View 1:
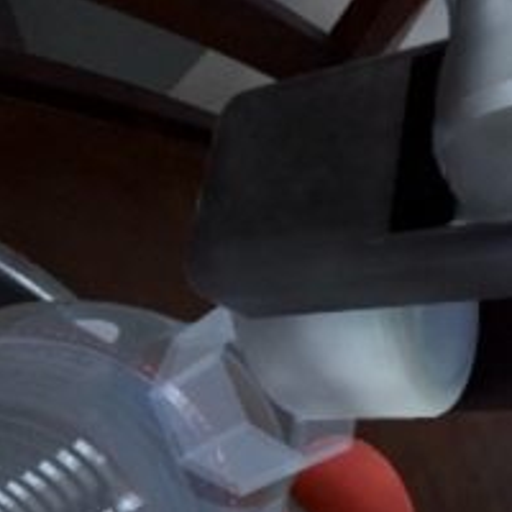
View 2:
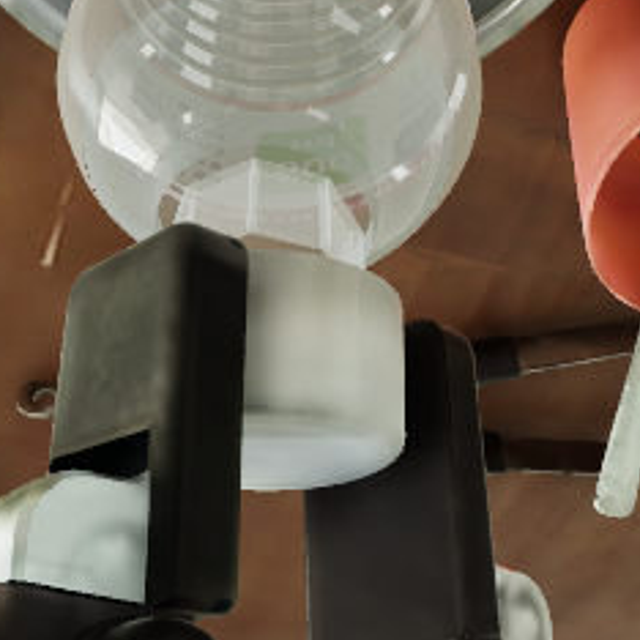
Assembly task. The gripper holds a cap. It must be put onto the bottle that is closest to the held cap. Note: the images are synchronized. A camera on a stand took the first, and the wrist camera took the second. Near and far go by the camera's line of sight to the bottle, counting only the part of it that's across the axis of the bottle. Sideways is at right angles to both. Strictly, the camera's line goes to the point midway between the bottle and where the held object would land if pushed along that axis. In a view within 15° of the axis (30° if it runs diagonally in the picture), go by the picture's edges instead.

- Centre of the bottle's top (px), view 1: [294, 376]
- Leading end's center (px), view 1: [311, 294]
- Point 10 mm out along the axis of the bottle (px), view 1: [348, 346]
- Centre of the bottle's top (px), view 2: [261, 304]
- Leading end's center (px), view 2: [262, 310]
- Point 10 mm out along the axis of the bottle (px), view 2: [259, 362]
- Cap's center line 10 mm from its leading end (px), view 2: [260, 395]
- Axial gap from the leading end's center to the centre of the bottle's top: 9 mm
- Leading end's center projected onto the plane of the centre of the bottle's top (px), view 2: [264, 255]
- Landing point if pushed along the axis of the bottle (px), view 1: [261, 326]

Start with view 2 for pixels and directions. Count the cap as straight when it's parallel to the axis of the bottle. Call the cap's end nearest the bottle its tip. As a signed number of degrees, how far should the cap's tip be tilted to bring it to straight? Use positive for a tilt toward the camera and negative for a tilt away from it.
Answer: -23°

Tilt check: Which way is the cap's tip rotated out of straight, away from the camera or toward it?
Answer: The tip is rotated 23° toward the camera.

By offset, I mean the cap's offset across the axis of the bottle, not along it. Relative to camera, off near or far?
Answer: Near

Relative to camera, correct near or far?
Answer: Far
